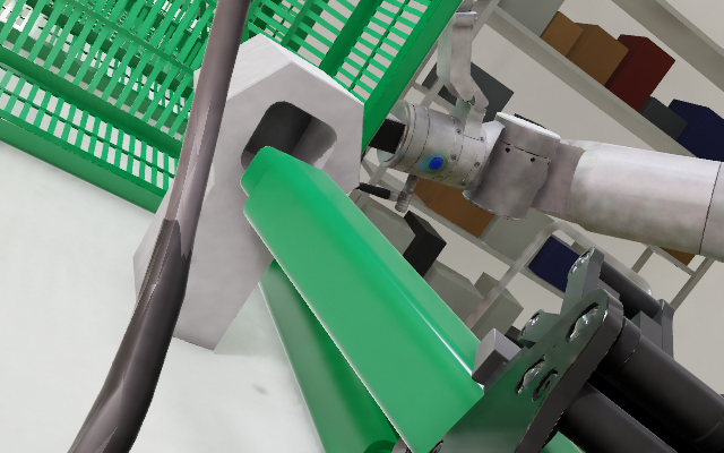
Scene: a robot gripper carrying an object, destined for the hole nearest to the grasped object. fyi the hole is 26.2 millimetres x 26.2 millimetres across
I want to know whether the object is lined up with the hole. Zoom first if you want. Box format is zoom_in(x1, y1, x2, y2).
zoom_in(160, 10, 430, 280)
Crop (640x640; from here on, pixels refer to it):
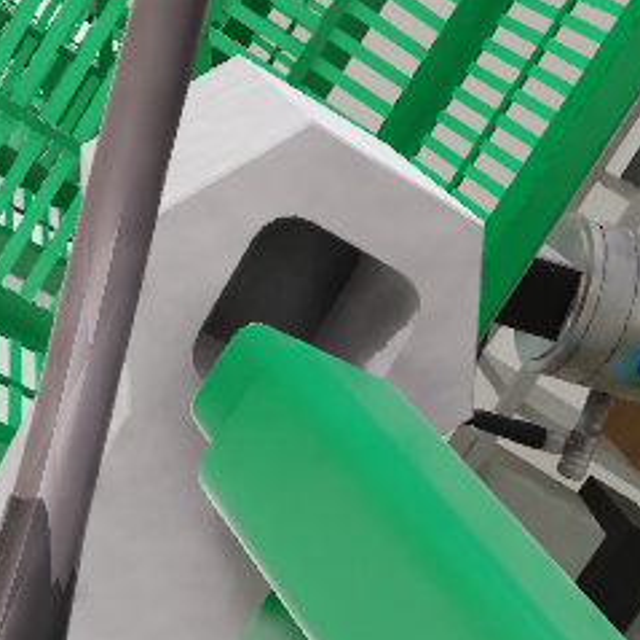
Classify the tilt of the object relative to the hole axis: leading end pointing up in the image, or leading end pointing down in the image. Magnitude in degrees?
13° up
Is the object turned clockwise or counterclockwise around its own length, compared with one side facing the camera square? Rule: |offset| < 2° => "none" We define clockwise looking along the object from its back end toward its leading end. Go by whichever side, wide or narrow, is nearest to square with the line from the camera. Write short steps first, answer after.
Across its leading end, its midline runs from (225, 433) to (291, 334)
Square to the camera, that would run from (210, 423) to (306, 346)
So it's rolled about 22° counterclockwise
=> Counterclockwise
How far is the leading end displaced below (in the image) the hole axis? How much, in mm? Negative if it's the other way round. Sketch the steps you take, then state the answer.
Leading end at (258, 384), hole at (308, 330)
Gap along the axis ≈ 5.8 mm
Pushed straight in, it lands at (250, 370)
Its miss has a component of 34.2 px down in the image
Scale that way ≈ 7.05 px/mm
Offset = 34.2 / 7.05 = 4.9 mm
=> 4.9
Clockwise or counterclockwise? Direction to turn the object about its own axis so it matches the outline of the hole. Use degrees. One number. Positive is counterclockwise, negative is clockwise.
1
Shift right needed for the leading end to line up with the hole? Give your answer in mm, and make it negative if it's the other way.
8.2
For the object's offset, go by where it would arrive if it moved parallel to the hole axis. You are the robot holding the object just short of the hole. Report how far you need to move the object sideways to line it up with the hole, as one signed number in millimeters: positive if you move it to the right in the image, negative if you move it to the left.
+8.2 mm
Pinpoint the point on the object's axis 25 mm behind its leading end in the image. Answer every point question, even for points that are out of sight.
(340, 486)
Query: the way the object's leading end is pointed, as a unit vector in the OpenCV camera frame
[-0.49, -0.55, 0.68]
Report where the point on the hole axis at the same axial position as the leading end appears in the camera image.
(317, 343)
